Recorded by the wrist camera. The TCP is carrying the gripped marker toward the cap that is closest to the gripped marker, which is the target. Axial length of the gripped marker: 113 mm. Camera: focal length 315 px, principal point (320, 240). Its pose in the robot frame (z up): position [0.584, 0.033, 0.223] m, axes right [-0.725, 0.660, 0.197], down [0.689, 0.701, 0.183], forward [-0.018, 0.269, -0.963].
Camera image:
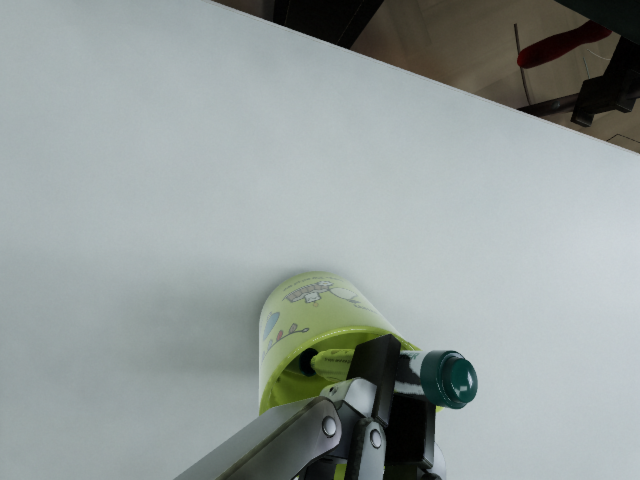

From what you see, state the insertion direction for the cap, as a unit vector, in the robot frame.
[0.57, 0.00, -0.82]
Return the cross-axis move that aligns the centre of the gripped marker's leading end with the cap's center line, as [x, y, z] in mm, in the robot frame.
[-1.2, 2.5, -0.8]
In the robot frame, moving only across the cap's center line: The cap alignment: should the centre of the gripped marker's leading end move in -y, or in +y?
+y
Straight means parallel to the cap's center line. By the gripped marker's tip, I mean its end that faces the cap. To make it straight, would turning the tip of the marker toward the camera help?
Yes
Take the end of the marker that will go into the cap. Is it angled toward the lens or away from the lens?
Away from the lens
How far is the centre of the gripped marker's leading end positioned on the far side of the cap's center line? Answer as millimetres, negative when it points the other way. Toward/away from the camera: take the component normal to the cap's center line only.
-2.8
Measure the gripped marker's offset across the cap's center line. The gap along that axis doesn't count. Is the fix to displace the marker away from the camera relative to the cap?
Yes
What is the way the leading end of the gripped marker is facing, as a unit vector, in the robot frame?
[0.53, 0.08, -0.84]
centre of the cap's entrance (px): (310, 362)
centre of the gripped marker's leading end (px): (311, 362)
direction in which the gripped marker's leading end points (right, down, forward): [-0.50, 0.26, 0.82]
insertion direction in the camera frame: [-0.58, 0.24, 0.78]
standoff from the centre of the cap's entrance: 5.6 mm
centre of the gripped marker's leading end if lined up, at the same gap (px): (314, 362)
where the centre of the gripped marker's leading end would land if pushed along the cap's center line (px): (306, 361)
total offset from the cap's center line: 2.8 mm
